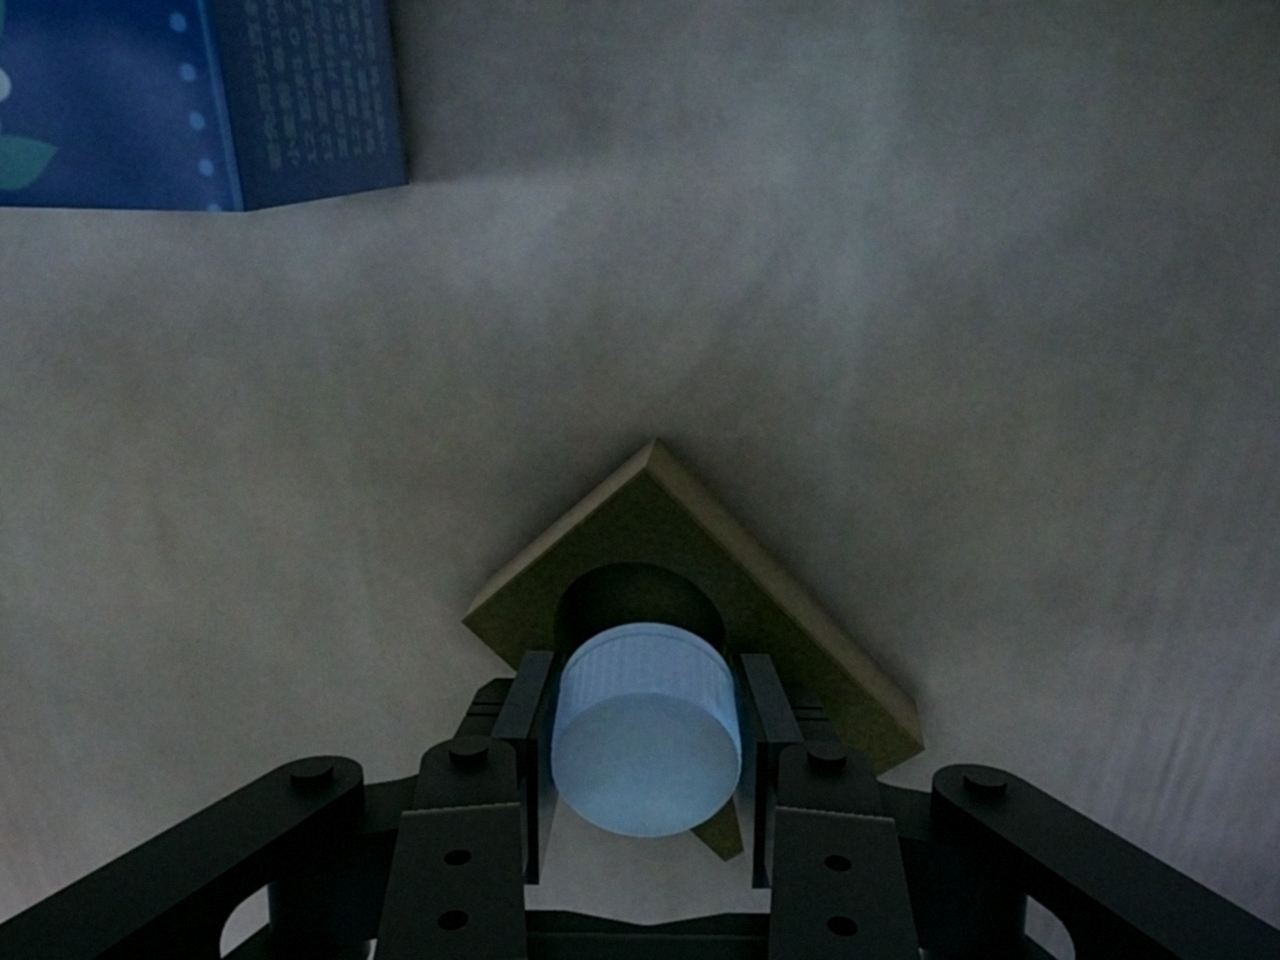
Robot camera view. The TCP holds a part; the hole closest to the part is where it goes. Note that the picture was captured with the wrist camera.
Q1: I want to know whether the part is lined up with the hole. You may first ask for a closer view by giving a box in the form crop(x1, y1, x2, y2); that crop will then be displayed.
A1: crop(480, 500, 810, 830)
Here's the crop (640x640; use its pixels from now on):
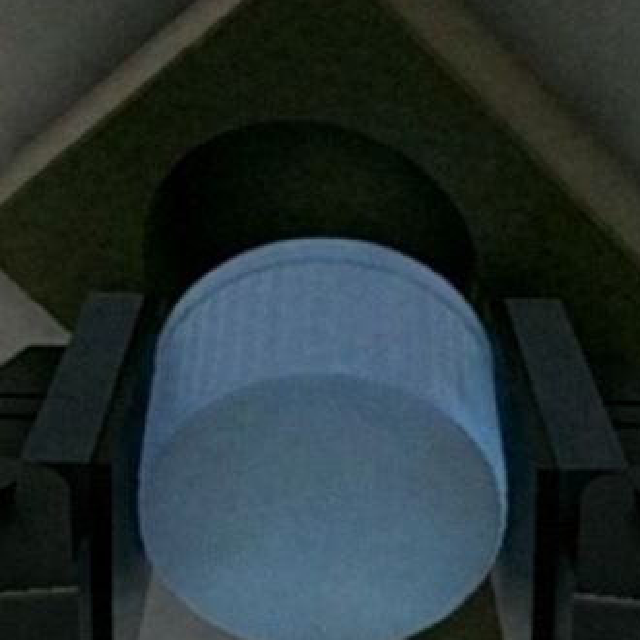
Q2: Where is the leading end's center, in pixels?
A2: [323, 379]
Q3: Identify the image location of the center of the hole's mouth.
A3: [307, 268]
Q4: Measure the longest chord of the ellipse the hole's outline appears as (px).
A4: 340
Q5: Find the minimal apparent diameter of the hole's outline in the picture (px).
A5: 279
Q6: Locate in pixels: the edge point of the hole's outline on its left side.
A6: [143, 224]
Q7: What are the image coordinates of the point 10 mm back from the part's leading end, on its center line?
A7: [322, 455]
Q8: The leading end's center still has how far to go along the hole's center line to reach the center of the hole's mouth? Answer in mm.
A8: 12.1 mm
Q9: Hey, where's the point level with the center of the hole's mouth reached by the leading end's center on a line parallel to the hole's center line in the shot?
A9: [342, 300]
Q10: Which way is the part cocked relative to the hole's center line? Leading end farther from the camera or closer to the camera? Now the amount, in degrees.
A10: 2° farther
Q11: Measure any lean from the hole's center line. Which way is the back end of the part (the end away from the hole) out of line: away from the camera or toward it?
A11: Toward it
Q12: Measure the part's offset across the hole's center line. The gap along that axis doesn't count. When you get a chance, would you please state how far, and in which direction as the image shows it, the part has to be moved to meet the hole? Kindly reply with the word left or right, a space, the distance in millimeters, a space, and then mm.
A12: left 4.0 mm
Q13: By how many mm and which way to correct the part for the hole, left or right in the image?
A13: 4.0 mm left
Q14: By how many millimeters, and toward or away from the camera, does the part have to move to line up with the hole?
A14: 2.5 mm toward the camera.
